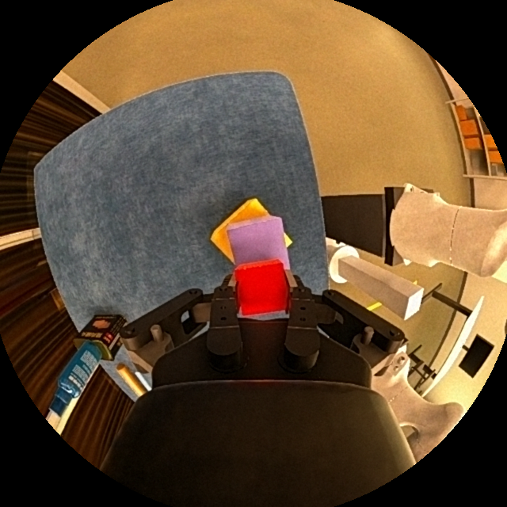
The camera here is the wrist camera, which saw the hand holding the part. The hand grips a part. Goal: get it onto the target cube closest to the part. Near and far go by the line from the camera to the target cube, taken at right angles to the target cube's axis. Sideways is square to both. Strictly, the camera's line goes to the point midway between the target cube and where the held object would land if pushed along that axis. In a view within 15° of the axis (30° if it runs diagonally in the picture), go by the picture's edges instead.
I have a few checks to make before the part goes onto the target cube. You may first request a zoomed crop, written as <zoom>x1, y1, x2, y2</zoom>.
<zoom>190, 190, 350, 350</zoom>
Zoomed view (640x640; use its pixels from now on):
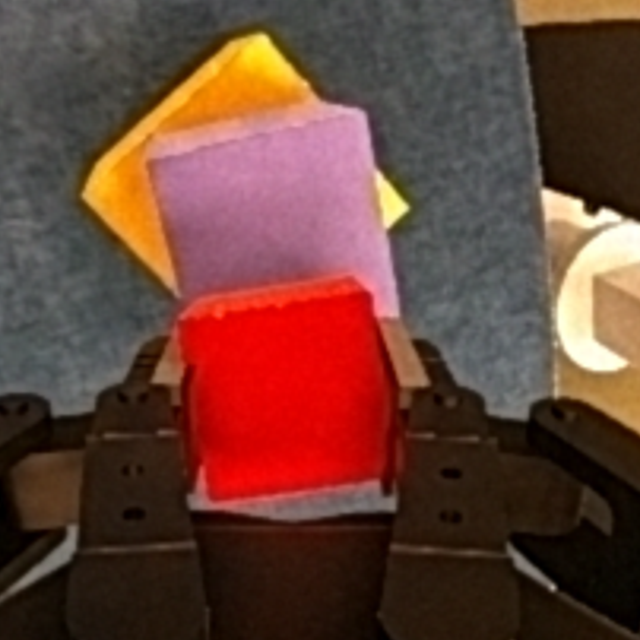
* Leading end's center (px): [288, 363]
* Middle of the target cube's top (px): [280, 242]
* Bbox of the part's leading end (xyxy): [198, 274, 375, 447]
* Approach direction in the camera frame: [-0.15, -0.25, 0.96]
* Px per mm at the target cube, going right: 4.4
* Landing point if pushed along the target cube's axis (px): [280, 346]
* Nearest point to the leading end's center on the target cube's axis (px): [289, 252]
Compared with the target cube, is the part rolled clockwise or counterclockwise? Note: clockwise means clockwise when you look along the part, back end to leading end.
Clockwise
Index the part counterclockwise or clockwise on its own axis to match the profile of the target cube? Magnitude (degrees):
4 degrees counterclockwise
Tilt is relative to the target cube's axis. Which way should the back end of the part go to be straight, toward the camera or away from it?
Away from the camera, by 16°.
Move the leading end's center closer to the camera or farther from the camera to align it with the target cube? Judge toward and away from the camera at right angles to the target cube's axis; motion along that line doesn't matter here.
Closer
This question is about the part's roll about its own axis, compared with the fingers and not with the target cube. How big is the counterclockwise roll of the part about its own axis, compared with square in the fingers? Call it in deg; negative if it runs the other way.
9
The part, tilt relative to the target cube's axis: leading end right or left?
Right
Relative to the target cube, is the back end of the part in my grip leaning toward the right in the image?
No
